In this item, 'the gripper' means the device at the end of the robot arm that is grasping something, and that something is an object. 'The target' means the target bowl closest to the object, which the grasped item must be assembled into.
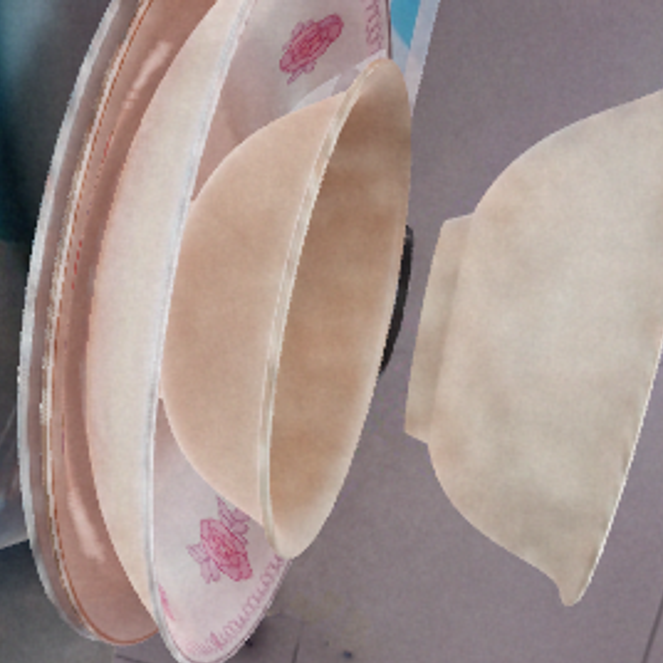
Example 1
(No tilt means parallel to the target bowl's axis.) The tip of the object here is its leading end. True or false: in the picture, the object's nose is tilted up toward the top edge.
False

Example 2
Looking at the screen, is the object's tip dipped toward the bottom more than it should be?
Yes

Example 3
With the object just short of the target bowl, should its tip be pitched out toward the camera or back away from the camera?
Back away from the camera

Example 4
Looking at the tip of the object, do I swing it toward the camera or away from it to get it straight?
Away

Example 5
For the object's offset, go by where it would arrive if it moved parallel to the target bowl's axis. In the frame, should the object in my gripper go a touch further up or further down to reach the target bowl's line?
down

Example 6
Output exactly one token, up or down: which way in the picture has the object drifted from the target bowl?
up
